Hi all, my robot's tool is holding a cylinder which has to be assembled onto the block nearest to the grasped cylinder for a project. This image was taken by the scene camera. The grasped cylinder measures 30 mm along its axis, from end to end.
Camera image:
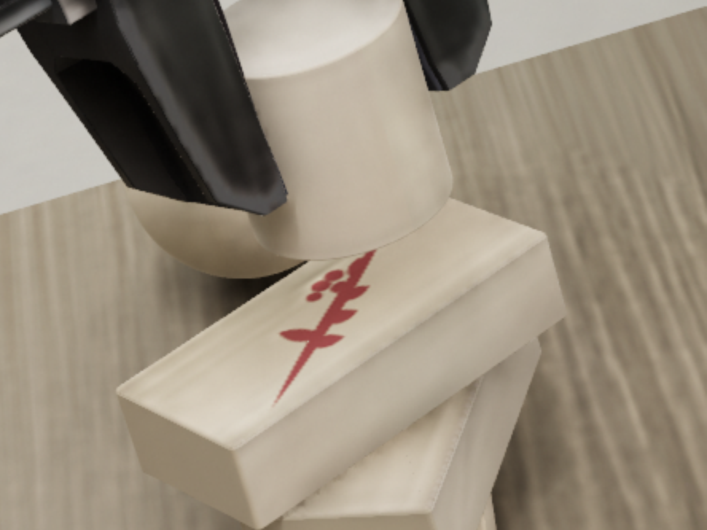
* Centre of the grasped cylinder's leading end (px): (352, 205)
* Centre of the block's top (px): (331, 310)
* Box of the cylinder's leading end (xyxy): [253, 151, 453, 261]
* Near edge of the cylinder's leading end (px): (367, 253)
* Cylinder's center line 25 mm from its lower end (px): (307, 51)
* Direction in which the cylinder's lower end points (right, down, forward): [0.27, 0.85, 0.46]
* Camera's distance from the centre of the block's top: 51.6 cm
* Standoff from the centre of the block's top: 20.4 mm
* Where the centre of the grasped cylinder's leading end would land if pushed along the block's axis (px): (387, 324)

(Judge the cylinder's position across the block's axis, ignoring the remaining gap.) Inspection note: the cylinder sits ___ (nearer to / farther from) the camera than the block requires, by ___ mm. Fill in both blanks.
Nearer to, 8.4 mm

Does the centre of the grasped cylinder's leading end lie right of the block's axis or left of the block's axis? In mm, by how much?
Right, 7.2 mm

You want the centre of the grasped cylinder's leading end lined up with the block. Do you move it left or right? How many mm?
Left, 7.2 mm

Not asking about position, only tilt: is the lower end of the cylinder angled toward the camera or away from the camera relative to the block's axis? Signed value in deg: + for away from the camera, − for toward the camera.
0
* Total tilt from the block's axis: 0°
